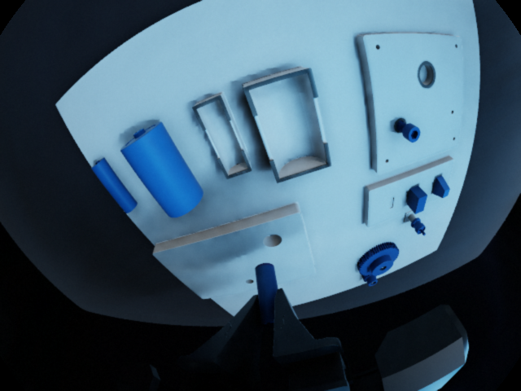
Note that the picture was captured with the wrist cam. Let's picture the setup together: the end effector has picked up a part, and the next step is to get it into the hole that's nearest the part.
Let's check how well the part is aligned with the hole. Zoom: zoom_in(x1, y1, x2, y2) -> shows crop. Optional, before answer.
zoom_in(210, 220, 360, 370)
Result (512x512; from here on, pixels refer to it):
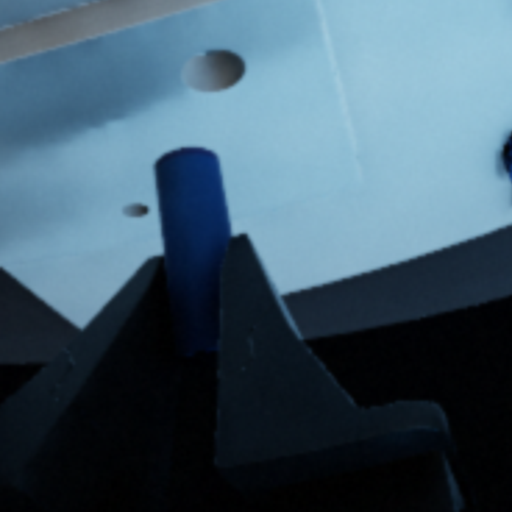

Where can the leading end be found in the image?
[186, 162]

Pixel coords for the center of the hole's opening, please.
[213, 72]

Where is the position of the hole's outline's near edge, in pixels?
[211, 50]

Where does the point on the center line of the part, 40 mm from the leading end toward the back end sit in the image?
[209, 319]

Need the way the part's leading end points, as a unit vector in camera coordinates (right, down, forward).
[-0.11, -0.65, 0.76]

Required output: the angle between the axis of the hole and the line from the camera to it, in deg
49.6 degrees

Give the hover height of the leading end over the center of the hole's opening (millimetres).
26 mm

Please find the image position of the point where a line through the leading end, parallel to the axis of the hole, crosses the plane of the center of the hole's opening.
[176, 80]

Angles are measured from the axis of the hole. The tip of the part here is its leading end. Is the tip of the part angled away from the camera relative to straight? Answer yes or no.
no

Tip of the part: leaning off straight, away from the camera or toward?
Toward
